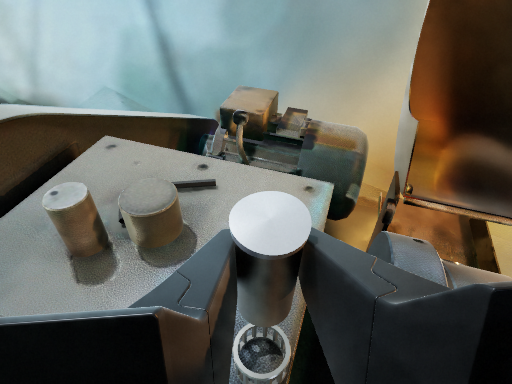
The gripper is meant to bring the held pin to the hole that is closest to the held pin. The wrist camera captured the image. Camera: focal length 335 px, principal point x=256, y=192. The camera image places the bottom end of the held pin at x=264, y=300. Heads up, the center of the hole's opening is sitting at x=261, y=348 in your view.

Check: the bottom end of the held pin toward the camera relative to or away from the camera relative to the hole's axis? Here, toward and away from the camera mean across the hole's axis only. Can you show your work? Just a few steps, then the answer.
Bottom at x=264, y=300, hole at x=261, y=348
Gap along the axis ≈ 33.8 mm
Pushed straight in, it lands at x=261, y=342
Its miss has a component of 5.1 px away from the camera
Scale that way ≈ 2.37 px/mm
Offset = 5.1 / 2.37 = 2.2 mm
Answer: Away
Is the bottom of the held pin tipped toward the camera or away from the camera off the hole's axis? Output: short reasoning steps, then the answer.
If it were straight, the held pin would be seen about 31° from end-on
It's seen about 26° from end-on
Its top leans 31 - 26 = 5° toward the camera, so its bottom points away from the camera
Answer: Away
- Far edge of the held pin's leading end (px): x=265, y=276
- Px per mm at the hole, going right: 2.4
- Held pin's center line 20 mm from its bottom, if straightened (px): x=266, y=267
